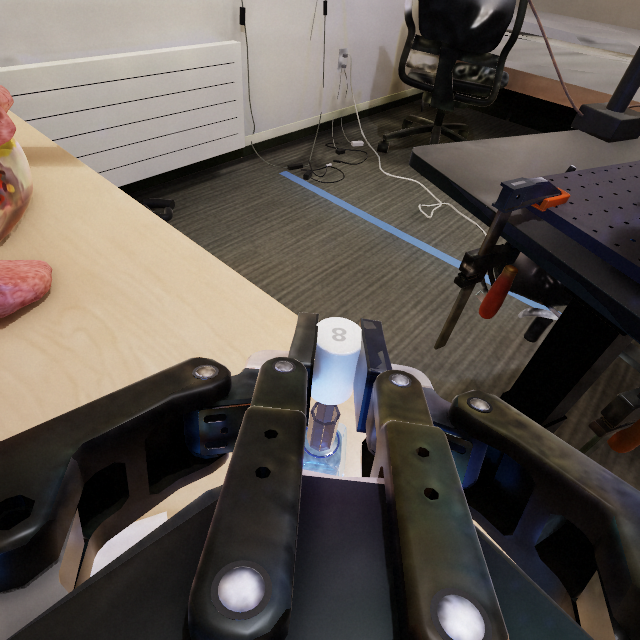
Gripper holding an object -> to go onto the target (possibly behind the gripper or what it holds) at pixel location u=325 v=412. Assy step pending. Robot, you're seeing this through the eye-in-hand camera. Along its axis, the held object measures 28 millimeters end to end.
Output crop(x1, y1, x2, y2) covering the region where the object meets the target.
crop(220, 320, 410, 510)
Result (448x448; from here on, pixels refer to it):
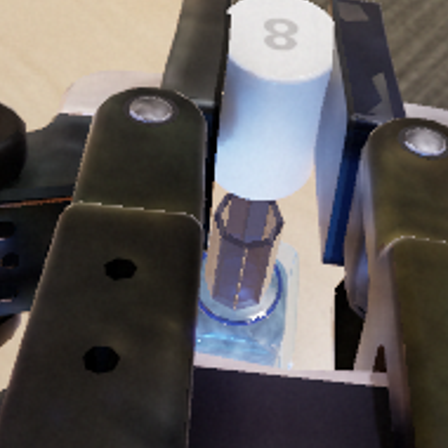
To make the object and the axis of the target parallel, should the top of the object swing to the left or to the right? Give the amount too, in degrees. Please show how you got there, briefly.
Bottom at (258, 153)
20 mm back along its center line: (274, 70)
If it were straight, that would be at (273, 71)
The difference has a component of 0.7 px to the right
At about 7.0 px/mm, that's 0.7 / 7.0 = 0.1 mm
Its top leans asin(0.1 / 20) = 0° that way
Answer: 0 degrees
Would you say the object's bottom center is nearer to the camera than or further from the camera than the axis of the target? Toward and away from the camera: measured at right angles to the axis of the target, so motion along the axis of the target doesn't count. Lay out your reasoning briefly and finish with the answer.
Bottom at (258, 153), target at (248, 217)
Gap along the axis ≈ 33.4 mm
Pushed straight on, it lands at (238, 260)
Its miss has a component of 43.8 px nearer to the camera
Scale that way ≈ 4.73 px/mm
Offset = 43.8 / 4.73 = 9.3 mm
Answer: nearer
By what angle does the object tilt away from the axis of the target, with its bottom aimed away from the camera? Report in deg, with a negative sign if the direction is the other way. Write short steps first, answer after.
If it were straight, the object would be seen about 36° from end-on
It's seen about 37° from end-on
Its top leans 37 - 36 = 1° further from the camera, so its bottom points nearer to the camera
Answer: -1
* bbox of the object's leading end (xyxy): [202, 109, 314, 201]
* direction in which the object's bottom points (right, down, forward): [-0.10, 0.71, 0.70]
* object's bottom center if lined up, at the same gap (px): (268, 108)
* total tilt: 1 degree
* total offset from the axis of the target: 9.3 mm
